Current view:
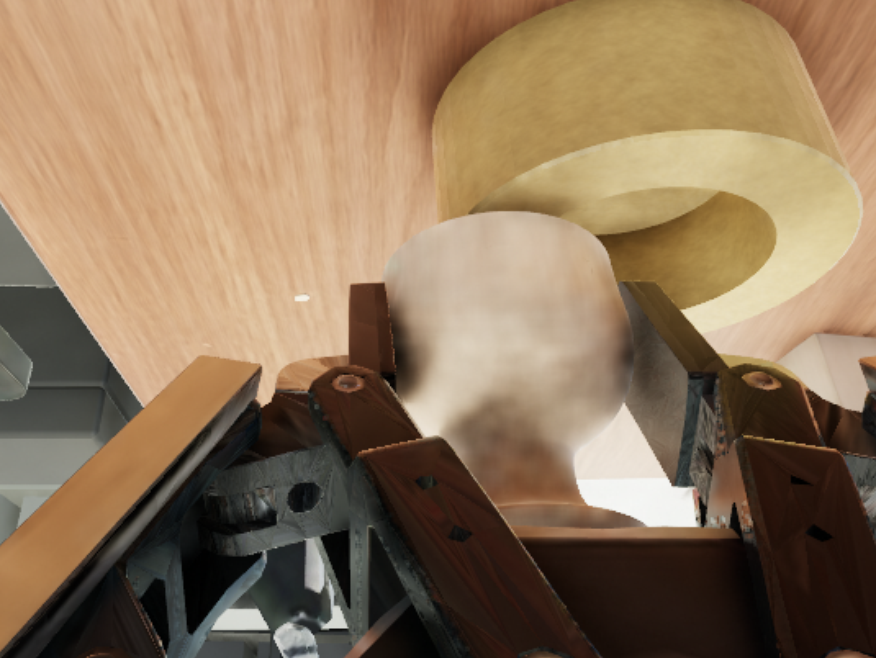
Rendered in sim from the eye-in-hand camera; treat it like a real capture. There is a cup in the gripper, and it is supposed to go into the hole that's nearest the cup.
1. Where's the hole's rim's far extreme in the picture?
(643, 317)
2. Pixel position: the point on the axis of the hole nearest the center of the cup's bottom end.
(643, 271)
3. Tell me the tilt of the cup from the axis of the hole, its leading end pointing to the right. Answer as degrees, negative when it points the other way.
-1
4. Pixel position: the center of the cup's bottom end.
(493, 279)
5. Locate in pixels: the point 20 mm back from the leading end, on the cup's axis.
(504, 366)
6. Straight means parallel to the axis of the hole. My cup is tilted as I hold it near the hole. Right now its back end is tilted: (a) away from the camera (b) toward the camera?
b
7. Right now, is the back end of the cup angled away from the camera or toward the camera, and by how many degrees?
Toward the camera, 3 degrees
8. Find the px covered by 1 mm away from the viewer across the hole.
2.5
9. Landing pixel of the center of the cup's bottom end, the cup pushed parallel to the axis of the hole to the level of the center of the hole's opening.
(492, 268)
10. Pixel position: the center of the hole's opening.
(641, 261)
